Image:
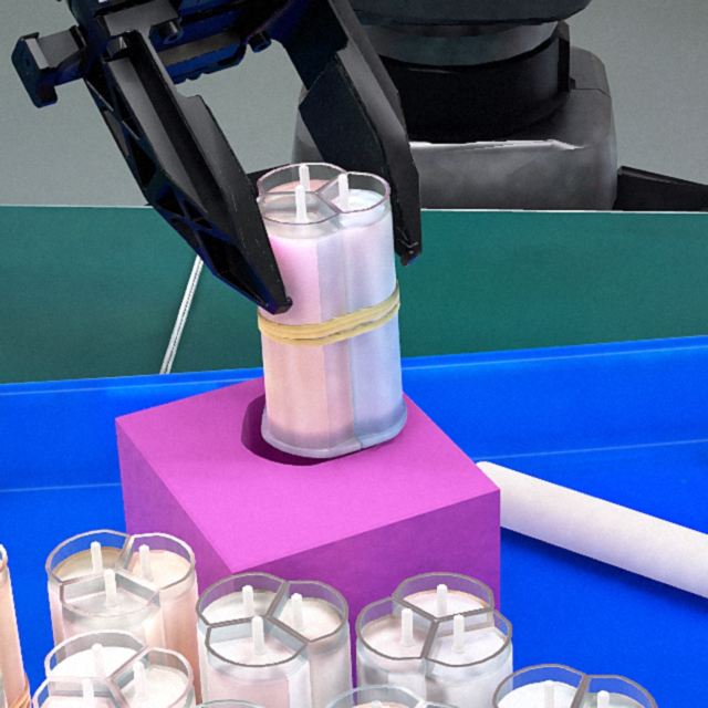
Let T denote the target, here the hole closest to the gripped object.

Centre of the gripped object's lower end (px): (331, 417)
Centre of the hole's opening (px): (312, 423)
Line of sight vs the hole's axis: 57°
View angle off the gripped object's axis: 58°
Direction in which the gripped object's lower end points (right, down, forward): [0.05, 0.86, 0.50]
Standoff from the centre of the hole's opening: 0.0008 m
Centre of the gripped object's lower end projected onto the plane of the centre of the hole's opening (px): (331, 420)

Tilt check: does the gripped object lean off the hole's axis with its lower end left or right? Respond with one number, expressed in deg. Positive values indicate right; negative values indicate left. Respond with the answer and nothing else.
1

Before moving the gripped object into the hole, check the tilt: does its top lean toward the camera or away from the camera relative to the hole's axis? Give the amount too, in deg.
Away, 1°

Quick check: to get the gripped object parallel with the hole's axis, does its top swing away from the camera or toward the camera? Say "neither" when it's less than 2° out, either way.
neither

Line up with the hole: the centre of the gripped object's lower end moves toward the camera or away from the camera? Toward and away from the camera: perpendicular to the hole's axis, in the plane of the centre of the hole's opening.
Toward

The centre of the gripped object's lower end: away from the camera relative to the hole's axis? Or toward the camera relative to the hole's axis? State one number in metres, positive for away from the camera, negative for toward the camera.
0.0010

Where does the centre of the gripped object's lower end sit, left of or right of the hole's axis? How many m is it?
Right, 0.0050 m

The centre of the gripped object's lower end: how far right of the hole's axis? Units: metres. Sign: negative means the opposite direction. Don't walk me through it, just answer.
0.0050
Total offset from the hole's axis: 0.0051 m
